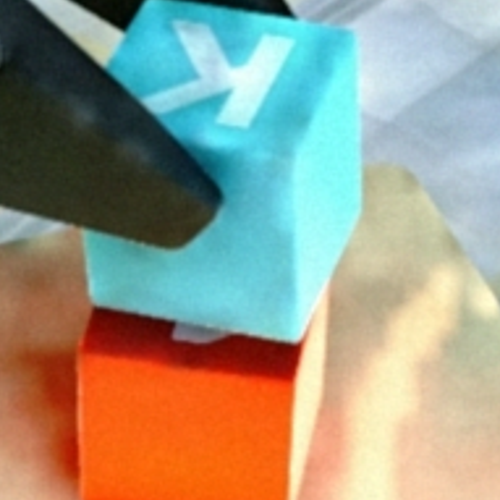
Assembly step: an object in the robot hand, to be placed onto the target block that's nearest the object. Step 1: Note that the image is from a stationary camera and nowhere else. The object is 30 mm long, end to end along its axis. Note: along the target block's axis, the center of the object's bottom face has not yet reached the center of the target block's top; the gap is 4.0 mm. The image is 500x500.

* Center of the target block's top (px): (207,293)
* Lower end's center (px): (228,257)
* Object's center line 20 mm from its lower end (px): (220,139)
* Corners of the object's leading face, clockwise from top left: (163,175), (362,210), (299,346), (88,306)
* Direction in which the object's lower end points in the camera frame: [0.00, 0.73, 0.69]
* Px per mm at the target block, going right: 7.4
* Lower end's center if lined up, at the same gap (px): (207,271)
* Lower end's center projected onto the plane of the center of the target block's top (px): (228,279)
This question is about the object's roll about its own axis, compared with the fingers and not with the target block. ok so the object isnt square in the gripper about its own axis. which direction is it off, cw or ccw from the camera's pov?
ccw
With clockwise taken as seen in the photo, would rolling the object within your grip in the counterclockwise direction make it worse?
Yes
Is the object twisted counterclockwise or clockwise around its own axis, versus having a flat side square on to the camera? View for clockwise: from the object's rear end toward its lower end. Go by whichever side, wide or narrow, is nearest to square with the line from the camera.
Clockwise
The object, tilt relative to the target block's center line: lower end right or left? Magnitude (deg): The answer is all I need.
4° right
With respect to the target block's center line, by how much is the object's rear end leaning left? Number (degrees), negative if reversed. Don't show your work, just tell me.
4
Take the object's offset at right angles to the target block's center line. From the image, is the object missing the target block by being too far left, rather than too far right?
No
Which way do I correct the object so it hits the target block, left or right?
left
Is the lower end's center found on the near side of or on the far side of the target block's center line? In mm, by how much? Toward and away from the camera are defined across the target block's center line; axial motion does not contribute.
3.0 mm to the far side
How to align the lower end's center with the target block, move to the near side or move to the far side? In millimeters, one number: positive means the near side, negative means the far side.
3.0
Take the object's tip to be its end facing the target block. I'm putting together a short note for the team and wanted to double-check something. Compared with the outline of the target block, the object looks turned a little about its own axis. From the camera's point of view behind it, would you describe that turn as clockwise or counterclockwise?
Clockwise
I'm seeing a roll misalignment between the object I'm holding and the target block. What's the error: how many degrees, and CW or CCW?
8° CW
